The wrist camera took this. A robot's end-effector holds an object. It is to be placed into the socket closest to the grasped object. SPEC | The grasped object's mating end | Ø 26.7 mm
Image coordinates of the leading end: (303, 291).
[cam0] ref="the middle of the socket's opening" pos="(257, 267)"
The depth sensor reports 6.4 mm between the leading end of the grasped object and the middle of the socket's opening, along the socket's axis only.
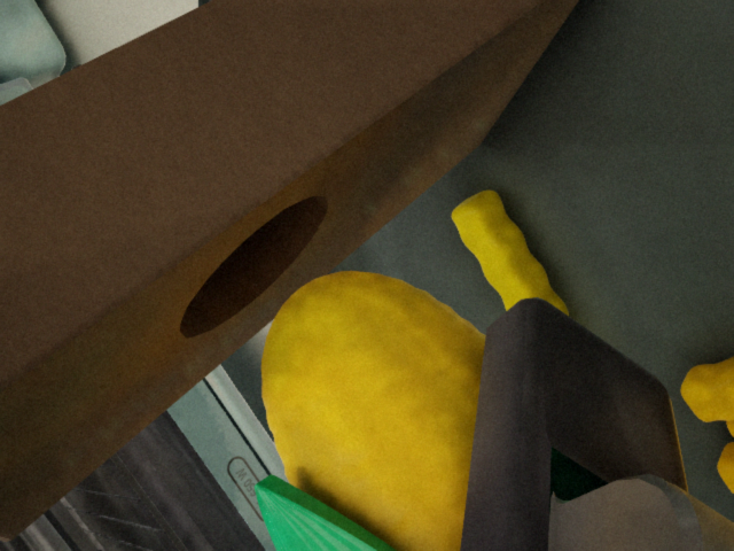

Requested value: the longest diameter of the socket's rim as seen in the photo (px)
197 px
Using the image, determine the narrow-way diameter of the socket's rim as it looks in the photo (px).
50 px
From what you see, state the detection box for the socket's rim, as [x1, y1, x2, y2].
[179, 195, 327, 336]
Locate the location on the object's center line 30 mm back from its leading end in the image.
(431, 467)
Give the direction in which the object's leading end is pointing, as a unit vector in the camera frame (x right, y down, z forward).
[-0.59, -0.75, 0.30]
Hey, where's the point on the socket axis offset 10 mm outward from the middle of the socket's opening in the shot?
(307, 318)
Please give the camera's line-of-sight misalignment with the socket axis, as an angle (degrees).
76°
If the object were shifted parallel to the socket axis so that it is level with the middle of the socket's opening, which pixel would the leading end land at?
(272, 260)
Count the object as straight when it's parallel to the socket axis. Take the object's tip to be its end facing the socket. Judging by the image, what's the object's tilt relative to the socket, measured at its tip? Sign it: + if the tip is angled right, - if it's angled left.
8°
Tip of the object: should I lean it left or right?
Left.
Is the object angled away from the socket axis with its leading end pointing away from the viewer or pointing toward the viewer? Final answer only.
away
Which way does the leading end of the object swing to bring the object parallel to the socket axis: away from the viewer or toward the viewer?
toward
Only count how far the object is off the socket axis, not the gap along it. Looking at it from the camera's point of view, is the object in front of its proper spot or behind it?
behind
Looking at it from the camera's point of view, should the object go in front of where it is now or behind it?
front
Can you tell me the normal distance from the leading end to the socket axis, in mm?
3.6 mm
